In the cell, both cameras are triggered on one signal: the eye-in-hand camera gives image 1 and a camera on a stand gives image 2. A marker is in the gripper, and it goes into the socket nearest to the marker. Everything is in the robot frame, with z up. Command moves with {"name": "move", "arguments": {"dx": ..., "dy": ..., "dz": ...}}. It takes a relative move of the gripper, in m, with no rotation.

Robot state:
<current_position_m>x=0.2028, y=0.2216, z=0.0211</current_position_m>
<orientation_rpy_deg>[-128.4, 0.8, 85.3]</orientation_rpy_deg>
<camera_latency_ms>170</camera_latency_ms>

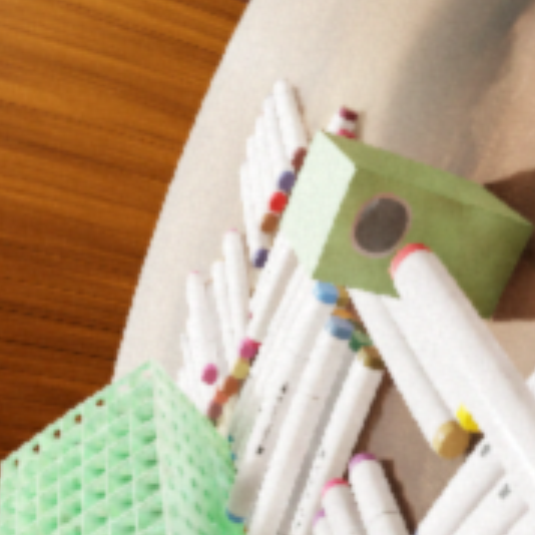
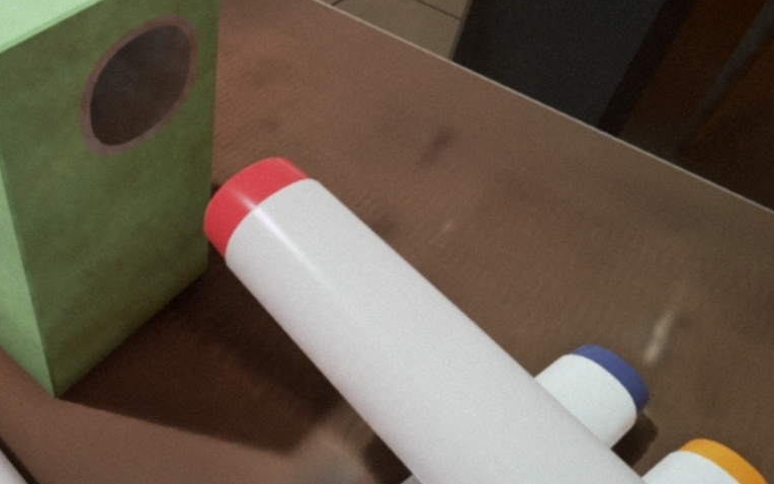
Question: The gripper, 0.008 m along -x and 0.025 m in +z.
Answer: {"name": "move", "arguments": {"dx": -0.0080, "dy": 0.0000, "dz": 0.0250}}
